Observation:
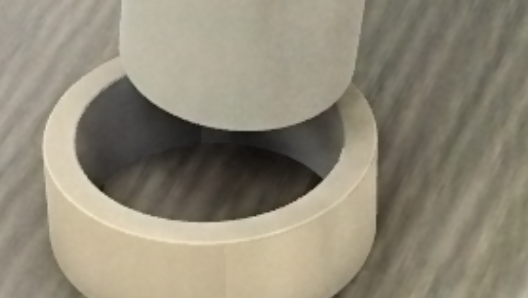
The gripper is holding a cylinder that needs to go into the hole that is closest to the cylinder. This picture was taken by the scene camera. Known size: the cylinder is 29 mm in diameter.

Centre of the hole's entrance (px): (208, 134)
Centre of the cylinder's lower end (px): (236, 53)
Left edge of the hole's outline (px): (73, 139)
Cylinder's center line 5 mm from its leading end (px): (240, 21)
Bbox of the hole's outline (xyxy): [76, 54, 343, 220]
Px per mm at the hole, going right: 8.2
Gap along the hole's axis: 5 mm
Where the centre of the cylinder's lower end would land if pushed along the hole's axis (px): (237, 88)
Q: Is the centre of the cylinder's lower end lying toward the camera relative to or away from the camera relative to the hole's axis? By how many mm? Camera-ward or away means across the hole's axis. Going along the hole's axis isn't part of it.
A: 9 mm away
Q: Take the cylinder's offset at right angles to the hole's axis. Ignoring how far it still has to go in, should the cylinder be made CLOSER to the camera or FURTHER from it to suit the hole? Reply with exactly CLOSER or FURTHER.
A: CLOSER
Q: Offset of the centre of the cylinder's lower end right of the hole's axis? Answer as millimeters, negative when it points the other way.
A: 4
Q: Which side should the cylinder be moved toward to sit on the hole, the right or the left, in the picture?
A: left
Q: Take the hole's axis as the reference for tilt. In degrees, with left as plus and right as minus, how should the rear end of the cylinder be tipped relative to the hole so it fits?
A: +6°
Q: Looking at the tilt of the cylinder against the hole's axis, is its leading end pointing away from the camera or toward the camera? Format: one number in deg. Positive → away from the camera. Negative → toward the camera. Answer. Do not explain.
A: 4
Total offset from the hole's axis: 10 mm
